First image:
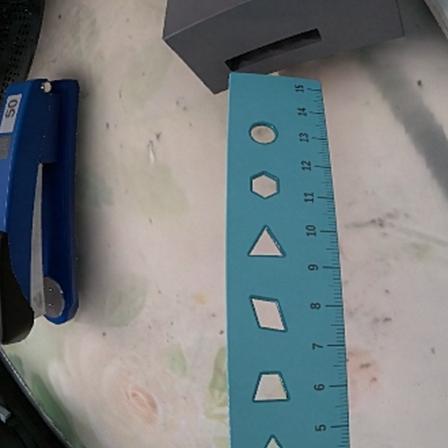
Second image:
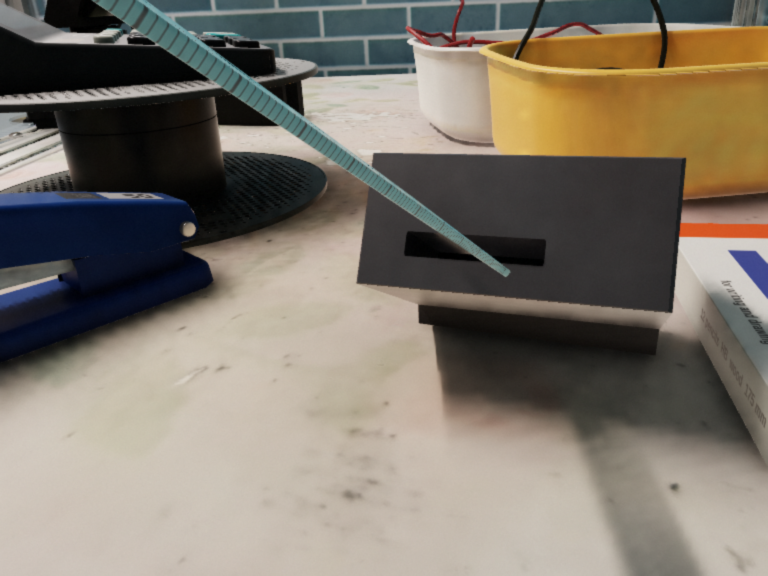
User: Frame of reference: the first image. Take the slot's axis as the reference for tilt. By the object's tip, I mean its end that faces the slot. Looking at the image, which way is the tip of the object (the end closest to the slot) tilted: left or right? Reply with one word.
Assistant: right
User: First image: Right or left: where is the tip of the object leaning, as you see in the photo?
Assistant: right
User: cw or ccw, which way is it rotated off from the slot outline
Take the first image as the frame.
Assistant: cw
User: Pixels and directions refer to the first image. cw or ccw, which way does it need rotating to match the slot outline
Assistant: ccw
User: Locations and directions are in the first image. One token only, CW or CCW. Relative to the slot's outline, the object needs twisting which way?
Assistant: CCW
